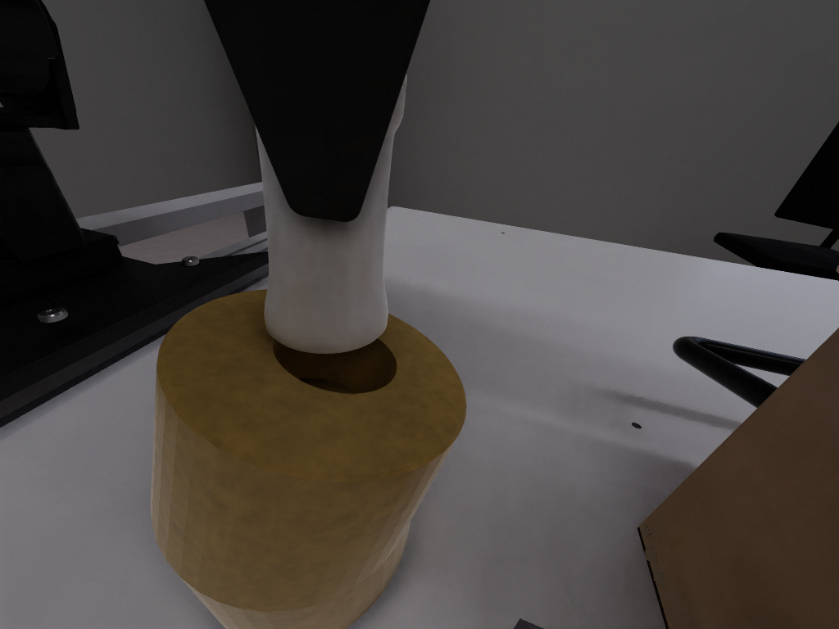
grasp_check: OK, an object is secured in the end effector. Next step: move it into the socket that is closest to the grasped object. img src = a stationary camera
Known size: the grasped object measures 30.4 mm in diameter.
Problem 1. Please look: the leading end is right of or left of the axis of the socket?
Left
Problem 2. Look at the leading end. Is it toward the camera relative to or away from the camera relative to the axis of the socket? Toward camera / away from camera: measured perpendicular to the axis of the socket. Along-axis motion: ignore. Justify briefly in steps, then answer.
Leading end at (329, 323), socket at (339, 351)
Gap along the axis ≈ 3.7 mm
Pushed straight in, it lands at (326, 335)
Its miss has a component of 12.5 px away from the camera
Scale that way ≈ 2.03 px/mm
Offset = 12.5 / 2.03 = 6.2 mm
Answer: Away
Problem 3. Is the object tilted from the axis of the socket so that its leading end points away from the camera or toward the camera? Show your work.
If it were straight, the object would be seen about 62° from end-on
It's seen about 60° from end-on
Its back end leans 62 - 60 = 2° toward the camera, so its leading end points away from the camera
Answer: Away
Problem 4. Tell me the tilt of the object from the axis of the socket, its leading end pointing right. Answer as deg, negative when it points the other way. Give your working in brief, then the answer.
Leading end at (329, 323)
20 mm back along its center line: (329, 249)
If it were straight, that would be at (349, 253)
The difference has a component of 20.7 px left
At about 4.38 px/mm, that's 20.7 / 4.38 = 4.7 mm
Its back end leans asin(4.7 / 20) = 14° that way, so its leading end points right
Answer: +14
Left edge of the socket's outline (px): (276, 335)
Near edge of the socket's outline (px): (329, 391)
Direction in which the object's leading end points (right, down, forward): [-0.13, 0.88, 0.45]
